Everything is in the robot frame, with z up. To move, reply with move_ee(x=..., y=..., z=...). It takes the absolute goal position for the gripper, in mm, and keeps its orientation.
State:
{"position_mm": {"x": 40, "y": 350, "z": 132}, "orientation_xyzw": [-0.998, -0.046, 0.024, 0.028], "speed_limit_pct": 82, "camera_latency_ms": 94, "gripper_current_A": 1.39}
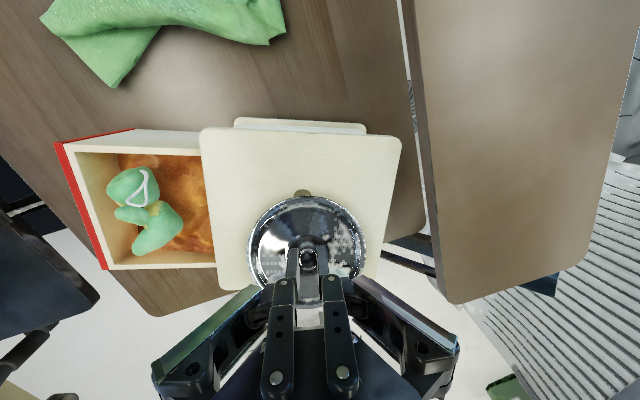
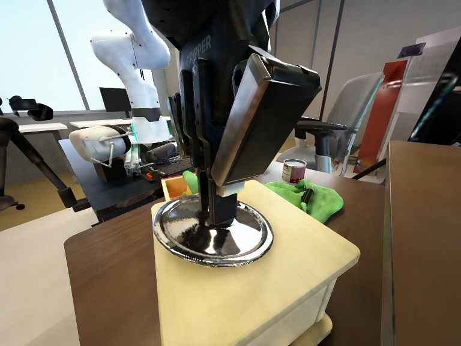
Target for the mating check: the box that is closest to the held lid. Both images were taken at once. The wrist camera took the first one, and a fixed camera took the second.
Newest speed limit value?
82%
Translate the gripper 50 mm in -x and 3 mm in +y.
move_ee(x=-10, y=353, z=132)
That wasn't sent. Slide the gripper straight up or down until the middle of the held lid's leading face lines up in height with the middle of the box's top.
move_ee(x=40, y=350, z=117)
